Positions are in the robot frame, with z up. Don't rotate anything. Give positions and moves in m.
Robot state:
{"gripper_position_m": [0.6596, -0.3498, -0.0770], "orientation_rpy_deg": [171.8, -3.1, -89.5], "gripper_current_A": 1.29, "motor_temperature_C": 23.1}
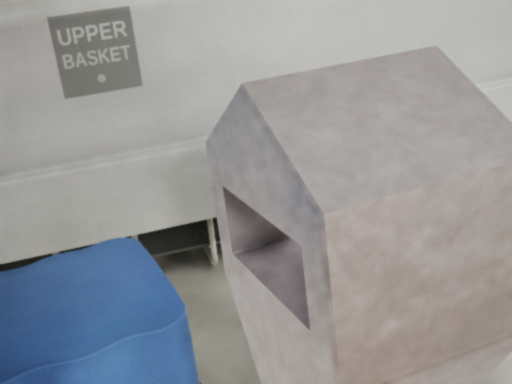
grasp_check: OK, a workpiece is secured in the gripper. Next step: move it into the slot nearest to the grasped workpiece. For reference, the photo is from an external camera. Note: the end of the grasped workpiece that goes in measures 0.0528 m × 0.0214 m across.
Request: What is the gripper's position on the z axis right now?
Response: -0.0770 m
